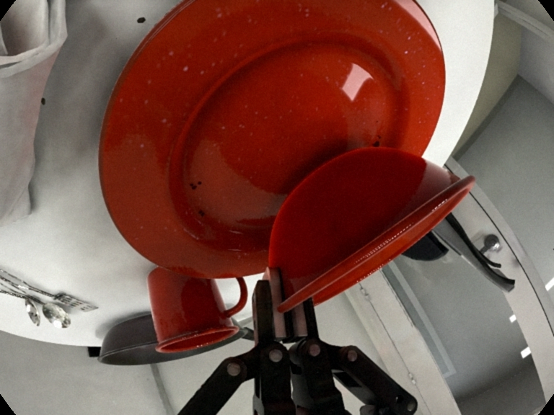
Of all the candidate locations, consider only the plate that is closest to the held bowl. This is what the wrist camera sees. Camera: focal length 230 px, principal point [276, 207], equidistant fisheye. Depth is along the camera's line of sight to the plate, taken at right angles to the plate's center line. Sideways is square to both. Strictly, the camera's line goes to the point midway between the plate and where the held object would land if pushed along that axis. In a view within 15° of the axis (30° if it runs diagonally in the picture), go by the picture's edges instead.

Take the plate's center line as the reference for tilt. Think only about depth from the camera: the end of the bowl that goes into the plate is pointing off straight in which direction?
Toward the camera
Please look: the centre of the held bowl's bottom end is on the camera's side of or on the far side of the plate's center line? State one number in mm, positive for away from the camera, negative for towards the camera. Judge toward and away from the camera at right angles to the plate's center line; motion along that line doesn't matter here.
+25.5
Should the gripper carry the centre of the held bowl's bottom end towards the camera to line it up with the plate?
Yes
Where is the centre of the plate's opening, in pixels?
[327, 172]
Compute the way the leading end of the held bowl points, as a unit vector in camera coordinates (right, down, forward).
[-0.43, -0.76, 0.48]
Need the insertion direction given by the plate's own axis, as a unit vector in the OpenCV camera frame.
[-0.40, -0.74, 0.54]
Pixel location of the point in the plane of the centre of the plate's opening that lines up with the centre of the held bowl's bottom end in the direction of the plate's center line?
[331, 191]
